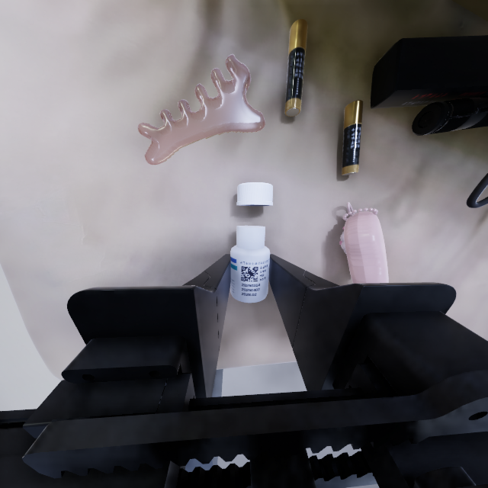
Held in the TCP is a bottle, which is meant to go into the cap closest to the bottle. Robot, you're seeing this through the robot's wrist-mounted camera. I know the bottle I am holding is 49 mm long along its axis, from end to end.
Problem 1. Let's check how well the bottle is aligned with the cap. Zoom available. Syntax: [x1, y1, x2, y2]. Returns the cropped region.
[170, 160, 310, 300]
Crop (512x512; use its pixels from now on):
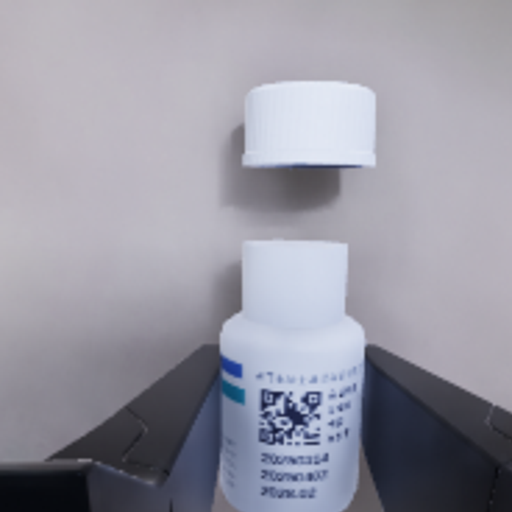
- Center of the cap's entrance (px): [308, 166]
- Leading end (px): [295, 243]
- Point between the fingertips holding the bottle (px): [278, 370]
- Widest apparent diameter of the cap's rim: 112 px
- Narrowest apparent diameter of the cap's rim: 5 px
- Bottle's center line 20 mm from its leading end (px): [292, 350]
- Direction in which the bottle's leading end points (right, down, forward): [0.02, -0.98, -0.18]
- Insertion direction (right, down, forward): [0.01, -0.98, -0.21]
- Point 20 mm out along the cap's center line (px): [306, 271]
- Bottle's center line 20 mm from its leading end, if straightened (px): [293, 349]
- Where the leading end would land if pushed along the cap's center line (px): [296, 164]
